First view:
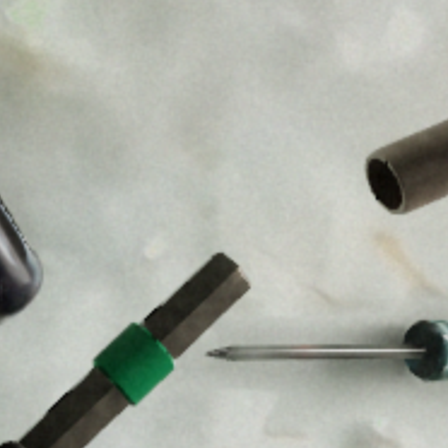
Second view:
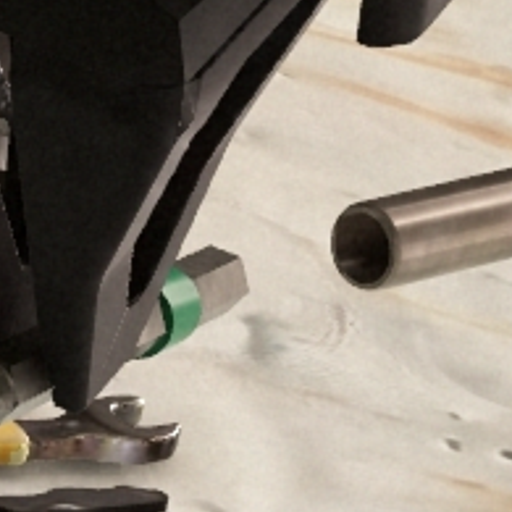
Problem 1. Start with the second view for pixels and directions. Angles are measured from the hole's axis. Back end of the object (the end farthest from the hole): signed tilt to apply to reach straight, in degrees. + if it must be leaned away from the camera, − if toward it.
19°
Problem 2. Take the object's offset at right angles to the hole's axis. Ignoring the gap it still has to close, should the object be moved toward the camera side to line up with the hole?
No
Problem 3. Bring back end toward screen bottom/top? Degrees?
Toward screen top, 5°
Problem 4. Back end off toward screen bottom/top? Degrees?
Toward screen bottom, 5°
